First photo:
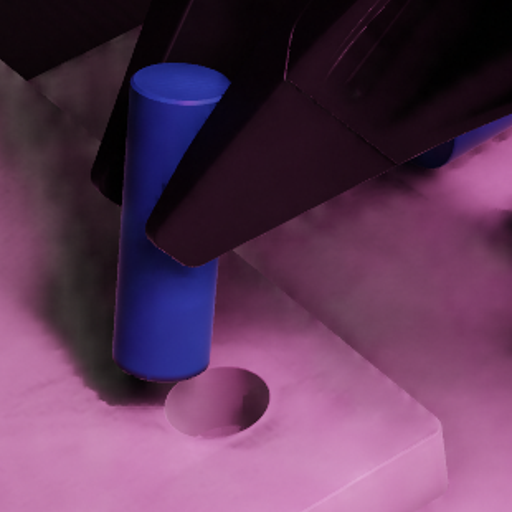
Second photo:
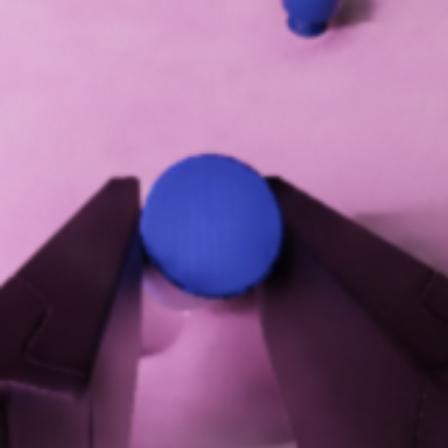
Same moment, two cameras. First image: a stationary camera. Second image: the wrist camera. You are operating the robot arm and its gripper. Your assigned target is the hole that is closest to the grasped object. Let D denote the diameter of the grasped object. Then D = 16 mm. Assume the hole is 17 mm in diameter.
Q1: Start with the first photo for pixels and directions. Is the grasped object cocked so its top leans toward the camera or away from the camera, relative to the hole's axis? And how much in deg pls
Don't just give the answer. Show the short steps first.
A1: If it were straight, the grasped object would be seen about 50° from end-on
It's seen about 61° from end-on
Its top leans 61 - 50 = 11° away from the camera, so its bottom points toward the camera
So: 11° away
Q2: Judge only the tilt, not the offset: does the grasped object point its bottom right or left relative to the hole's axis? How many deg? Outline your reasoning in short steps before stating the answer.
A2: Bottom at [160, 360]
30 mm back along its center line: [173, 194]
If it were straight, that would be at [131, 217]
The difference has a component of 45.6 px right
At about 6.35 px/mm, that's 45.6 / 6.35 = 7.2 mm
Its top leans asin(7.2 / 30) = 14° that way, so its bottom points left
So: 14° left
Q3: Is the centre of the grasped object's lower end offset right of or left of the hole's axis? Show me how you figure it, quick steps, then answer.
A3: Bottom at [160, 360], hole at [216, 401]
Gap along the axis ≈ 6.4 mm
Pushed straight in, it lands at [166, 388]
Its miss has a component of 46.6 px left
Scale that way ≈ 6.08 px/mm
Offset = 46.6 / 6.08 = 7.7 mm
So: left
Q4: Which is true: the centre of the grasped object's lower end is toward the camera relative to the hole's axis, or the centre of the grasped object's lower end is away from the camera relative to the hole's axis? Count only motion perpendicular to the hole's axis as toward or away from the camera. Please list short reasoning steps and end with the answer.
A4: The first photo: bottom at [160, 360], hole at [216, 401]
The second photo: bottom at [181, 262], hole at [139, 305]
Let g be the gap along the axis, d the offset away from the first photo's camera, and s the offset to the right in the first photo
s ≈ -7.7 mm
In the first photo it looks 8.3 mm out along the axis: 0.75 g + 0.66 d + 0.01 s = 8.3
In the second photo it looks 8.7 mm across the axis (right is positive): 0.85 d - 0.53 s = 8.7
Solving: g = 6.4 mm, d = 5.4 mm
So: away
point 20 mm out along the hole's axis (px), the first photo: [199, 308]
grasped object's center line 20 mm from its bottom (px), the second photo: [191, 250]
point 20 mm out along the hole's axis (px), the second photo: [130, 262]
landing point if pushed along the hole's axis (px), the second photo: [182, 275]
